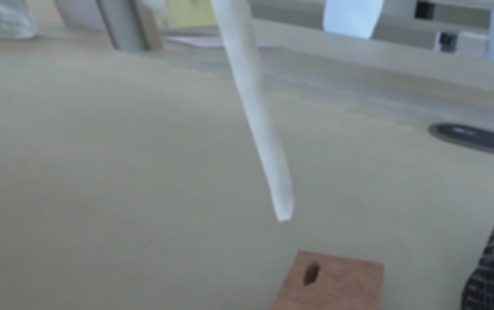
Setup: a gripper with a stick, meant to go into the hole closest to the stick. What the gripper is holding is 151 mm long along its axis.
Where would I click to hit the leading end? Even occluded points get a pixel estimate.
(289, 211)

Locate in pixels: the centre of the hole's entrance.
(311, 273)

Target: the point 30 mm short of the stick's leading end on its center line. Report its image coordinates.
(238, 33)

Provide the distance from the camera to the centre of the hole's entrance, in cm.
8.3 cm

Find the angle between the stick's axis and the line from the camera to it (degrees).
62 deg

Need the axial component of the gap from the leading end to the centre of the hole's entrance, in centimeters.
1.8 cm

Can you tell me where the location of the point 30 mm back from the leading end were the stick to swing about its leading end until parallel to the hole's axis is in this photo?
(274, 33)

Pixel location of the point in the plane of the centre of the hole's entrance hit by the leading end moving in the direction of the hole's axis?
(294, 273)

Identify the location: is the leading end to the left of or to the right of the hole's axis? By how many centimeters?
Left, 0.5 cm

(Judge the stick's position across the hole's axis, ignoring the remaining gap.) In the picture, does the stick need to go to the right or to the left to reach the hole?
It needs to go to the right.

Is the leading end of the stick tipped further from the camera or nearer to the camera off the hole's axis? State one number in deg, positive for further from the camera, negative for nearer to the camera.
0

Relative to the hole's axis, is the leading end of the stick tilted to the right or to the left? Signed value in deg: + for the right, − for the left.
+10

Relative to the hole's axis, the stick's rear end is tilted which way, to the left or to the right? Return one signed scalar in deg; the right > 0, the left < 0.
-10
